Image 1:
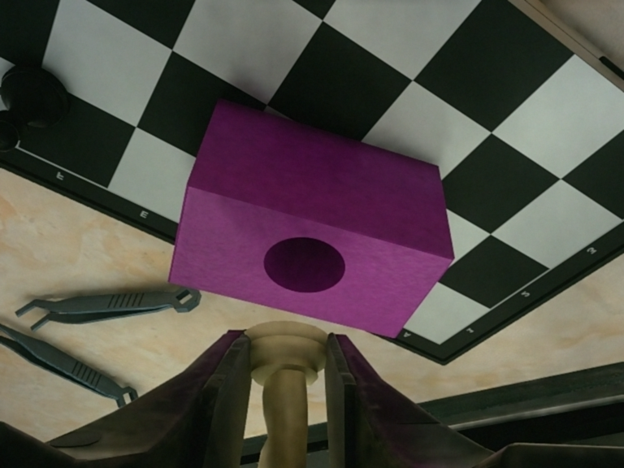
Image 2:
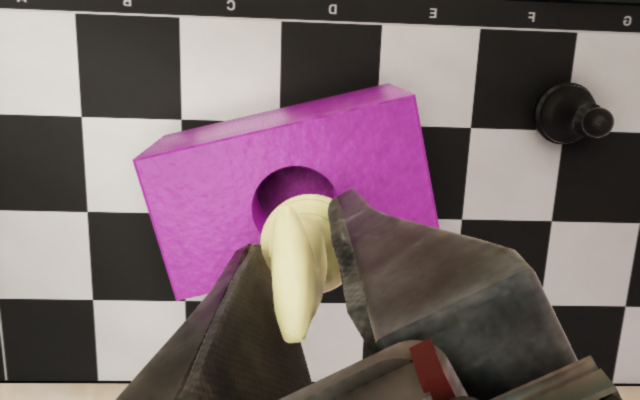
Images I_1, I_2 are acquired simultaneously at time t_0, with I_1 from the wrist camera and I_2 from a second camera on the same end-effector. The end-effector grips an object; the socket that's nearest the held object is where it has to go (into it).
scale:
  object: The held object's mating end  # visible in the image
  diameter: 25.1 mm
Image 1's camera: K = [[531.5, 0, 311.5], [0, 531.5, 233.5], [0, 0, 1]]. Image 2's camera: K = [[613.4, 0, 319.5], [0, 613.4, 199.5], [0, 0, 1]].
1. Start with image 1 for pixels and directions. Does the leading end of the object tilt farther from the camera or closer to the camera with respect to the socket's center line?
closer
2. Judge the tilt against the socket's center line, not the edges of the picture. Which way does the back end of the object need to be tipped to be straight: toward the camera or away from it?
The back end needs to be tipped toward the camera.
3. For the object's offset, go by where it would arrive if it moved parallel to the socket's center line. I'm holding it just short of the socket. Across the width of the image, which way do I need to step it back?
To the right.
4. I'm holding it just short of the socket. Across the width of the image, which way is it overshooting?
To the left.
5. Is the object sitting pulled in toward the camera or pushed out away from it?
Pulled in toward the camera, 2 mm.
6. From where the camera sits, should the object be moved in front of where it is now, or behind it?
behind
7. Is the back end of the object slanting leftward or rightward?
It slants rightward.
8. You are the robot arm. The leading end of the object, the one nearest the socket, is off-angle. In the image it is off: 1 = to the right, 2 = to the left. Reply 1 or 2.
2
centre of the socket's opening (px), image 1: (304, 266)
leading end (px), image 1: (286, 339)
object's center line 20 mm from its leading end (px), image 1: (283, 411)
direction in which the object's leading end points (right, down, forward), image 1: [0.01, -0.82, 0.57]
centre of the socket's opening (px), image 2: (295, 209)
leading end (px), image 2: (311, 242)
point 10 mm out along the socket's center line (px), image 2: (296, 218)
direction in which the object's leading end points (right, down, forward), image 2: [0.10, -0.12, 0.99]
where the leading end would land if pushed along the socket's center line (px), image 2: (308, 211)
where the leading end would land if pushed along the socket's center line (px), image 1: (295, 261)
